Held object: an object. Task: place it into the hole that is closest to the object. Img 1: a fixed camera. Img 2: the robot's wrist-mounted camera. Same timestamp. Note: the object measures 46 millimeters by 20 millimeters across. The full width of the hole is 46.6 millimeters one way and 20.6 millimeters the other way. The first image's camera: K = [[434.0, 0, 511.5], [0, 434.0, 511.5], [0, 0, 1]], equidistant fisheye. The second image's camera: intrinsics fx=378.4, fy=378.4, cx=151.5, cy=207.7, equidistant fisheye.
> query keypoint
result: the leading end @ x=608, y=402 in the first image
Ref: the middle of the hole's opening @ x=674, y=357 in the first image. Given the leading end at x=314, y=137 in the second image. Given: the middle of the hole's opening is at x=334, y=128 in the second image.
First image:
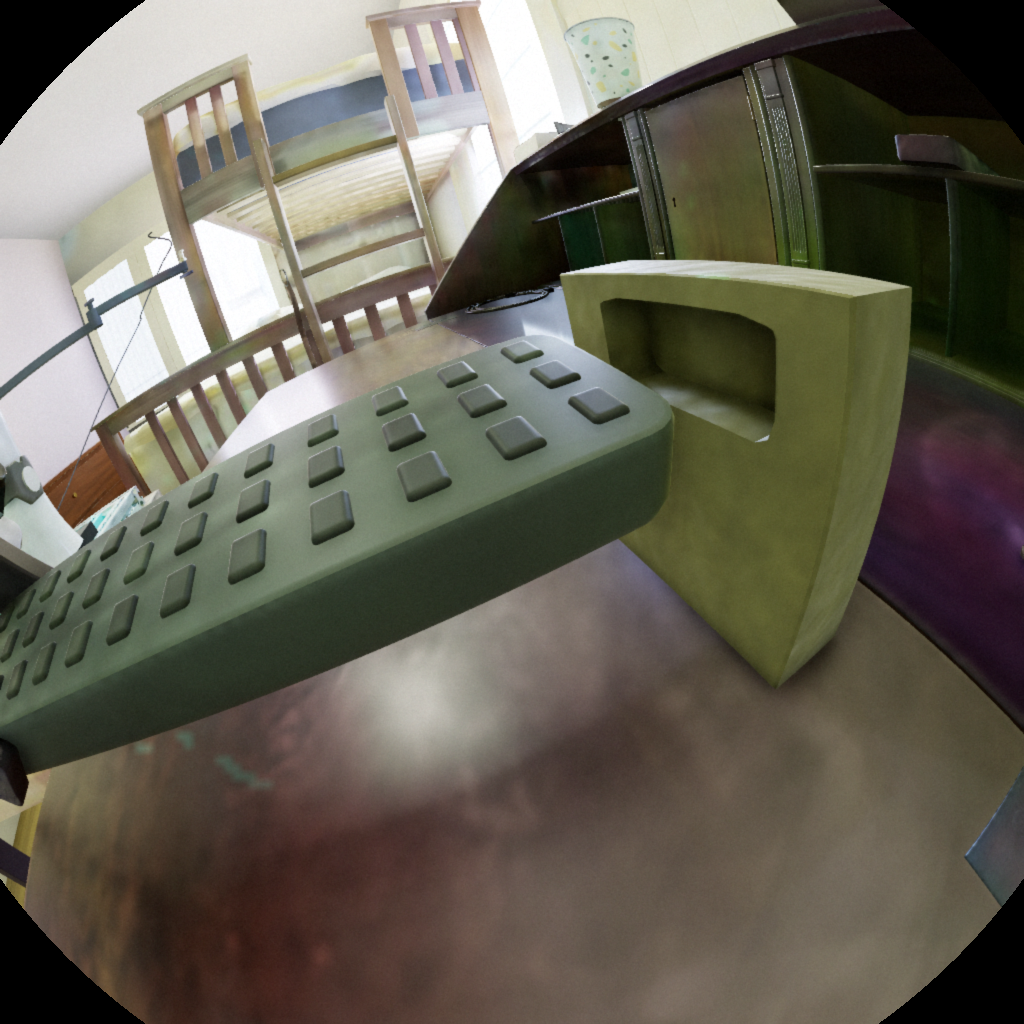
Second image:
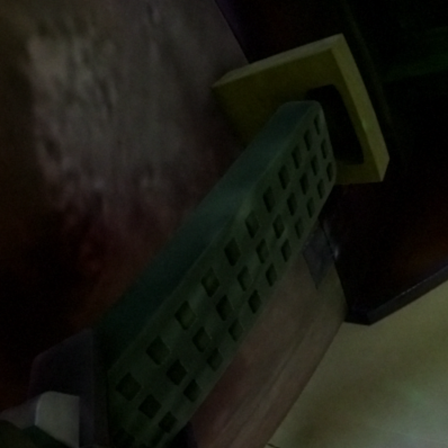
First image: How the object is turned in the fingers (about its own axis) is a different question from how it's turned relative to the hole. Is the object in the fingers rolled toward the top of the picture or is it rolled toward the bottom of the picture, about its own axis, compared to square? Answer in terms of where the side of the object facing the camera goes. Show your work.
Across its leading end, its midline runs from x=605, y=358 to x=610, y=441
Square in the fingers, that would run from x=601, y=356 to x=614, y=444
So it's rolled about 7° toward the bottom of the picture
Final answer: down
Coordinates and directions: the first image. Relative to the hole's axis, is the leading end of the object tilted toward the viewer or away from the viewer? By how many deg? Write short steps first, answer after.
If it were straight, the object would be seen about 62° from end-on
It's seen about 62° from end-on
Its back end leans 62 - 62 = 0°
Final answer: 0°
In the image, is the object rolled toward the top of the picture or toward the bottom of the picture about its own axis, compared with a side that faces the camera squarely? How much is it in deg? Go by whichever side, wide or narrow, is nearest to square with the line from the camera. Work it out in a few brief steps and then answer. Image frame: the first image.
Across its leading end, its midline runs from x=605, y=358 to x=610, y=441
Square to the camera, that would run from x=590, y=357 to x=625, y=447
So it's rolled about 34° toward the bottom of the picture
Final answer: down, 34°
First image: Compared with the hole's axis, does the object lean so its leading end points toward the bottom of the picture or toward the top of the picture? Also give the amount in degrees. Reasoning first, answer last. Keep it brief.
Leading end at x=608, y=402
50 mm back along its center line: x=343, y=511
If it were straight, that would be at x=342, y=509
The difference has a component of 2.1 px toward the bottom of the picture
At about 6.13 px/mm, that's 2.1 / 6.13 = 0.3 mm
Its back end leans asin(0.3 / 50) = 0° that way
Final answer: 0°
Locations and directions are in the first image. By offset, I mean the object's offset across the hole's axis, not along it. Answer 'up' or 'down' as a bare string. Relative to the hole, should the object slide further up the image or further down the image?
up
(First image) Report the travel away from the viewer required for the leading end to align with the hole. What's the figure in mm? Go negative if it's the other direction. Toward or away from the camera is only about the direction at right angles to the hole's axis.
-5.8
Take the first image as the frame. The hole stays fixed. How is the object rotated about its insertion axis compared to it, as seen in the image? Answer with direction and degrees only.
clockwise 9 degrees
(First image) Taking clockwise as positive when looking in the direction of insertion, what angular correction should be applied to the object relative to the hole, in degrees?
-9°
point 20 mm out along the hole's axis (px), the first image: x=583, y=387
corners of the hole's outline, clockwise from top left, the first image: x=598, y=296, x=775, y=321, x=772, y=451, x=612, y=382
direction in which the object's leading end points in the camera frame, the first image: [0.90, -0.40, 0.18]
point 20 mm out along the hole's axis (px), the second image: x=323, y=149
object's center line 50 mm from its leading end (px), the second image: x=272, y=203
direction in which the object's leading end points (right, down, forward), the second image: [0.61, -0.65, 0.46]
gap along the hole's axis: 13.5 mm
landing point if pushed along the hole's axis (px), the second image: x=322, y=123
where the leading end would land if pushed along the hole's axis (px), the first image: x=664, y=382
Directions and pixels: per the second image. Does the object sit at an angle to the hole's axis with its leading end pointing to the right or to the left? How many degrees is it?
0°
